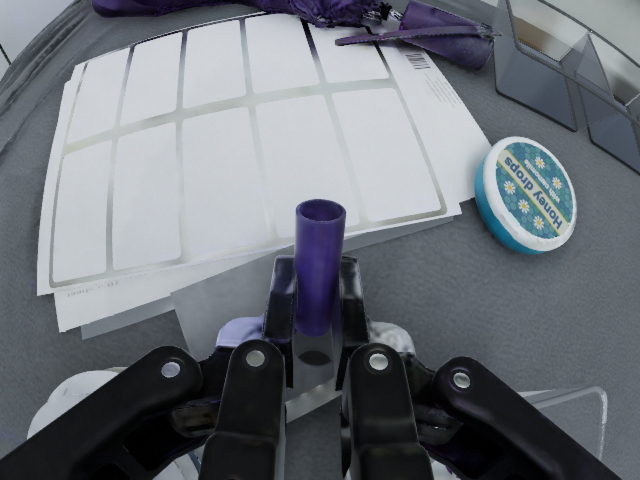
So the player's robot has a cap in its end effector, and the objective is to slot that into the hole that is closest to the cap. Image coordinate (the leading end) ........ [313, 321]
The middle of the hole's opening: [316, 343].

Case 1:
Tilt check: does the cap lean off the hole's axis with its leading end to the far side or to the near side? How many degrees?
Near side, 14°

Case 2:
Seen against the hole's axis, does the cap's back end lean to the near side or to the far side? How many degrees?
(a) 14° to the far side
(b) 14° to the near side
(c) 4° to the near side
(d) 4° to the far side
a

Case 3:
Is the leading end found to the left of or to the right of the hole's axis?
Left

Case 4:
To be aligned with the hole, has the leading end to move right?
Yes

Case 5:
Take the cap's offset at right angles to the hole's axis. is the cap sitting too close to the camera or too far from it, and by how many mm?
too far from the camera, 7 mm

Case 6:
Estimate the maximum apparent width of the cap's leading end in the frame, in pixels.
40 px

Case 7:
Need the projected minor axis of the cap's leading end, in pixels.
30 px

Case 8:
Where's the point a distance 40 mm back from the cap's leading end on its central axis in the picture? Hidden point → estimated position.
[319, 226]

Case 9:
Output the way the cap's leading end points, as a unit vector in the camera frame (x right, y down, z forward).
[-0.06, 0.83, 0.55]

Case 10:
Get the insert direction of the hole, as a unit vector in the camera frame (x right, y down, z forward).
[-0.05, 0.67, 0.74]

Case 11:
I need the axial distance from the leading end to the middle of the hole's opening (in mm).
3 mm

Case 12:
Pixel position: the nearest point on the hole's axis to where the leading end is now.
[316, 339]

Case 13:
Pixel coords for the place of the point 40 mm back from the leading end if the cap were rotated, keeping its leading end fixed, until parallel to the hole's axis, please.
[319, 249]

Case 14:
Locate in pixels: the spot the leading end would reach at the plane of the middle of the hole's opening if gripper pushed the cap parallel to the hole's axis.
[313, 325]
